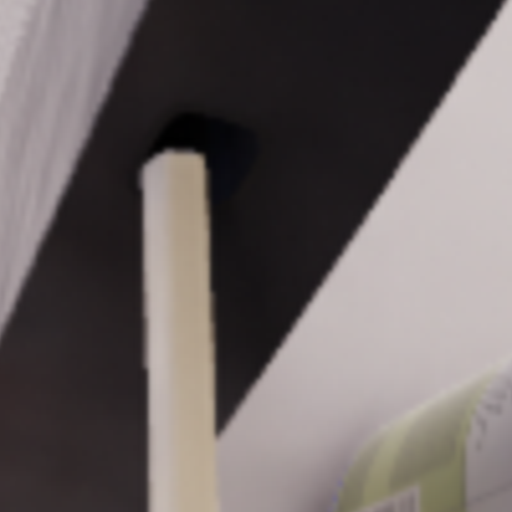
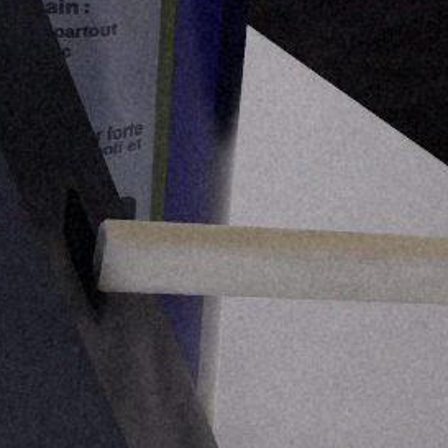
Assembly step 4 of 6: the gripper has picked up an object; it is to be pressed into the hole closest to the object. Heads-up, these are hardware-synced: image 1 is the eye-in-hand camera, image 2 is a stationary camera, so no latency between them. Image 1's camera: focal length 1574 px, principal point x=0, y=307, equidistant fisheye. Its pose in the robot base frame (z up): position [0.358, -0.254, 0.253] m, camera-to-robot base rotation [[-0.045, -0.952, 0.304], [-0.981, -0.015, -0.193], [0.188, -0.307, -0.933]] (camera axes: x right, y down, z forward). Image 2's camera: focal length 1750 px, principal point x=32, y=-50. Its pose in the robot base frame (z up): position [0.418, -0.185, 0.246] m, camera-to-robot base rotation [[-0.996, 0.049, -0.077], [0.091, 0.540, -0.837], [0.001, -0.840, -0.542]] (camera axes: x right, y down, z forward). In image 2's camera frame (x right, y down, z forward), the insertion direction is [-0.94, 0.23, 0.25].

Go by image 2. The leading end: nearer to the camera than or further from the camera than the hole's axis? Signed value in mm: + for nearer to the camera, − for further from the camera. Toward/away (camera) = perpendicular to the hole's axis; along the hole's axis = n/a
2.7
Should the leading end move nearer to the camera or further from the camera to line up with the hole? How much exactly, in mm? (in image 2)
2.7 mm further
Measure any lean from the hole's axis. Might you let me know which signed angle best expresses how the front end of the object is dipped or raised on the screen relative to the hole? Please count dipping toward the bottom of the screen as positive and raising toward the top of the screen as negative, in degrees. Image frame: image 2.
-13.4°
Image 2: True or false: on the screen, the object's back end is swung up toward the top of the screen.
False
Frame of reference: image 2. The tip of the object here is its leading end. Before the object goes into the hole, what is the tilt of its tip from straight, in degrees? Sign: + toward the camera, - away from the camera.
+25.6°
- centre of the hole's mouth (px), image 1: x=200, y=160
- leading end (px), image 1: x=173, y=160
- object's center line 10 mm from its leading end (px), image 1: x=177, y=292
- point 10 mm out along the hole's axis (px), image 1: x=203, y=260
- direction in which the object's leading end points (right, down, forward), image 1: [-0.01, -0.98, 0.18]
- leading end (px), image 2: x=98, y=254
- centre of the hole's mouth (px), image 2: x=83, y=247
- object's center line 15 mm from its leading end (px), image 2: x=281, y=263
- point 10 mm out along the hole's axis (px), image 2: x=202, y=224
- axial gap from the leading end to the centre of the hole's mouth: 1.8 mm
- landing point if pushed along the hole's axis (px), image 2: x=76, y=259
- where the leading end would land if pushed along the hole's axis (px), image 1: x=172, y=143
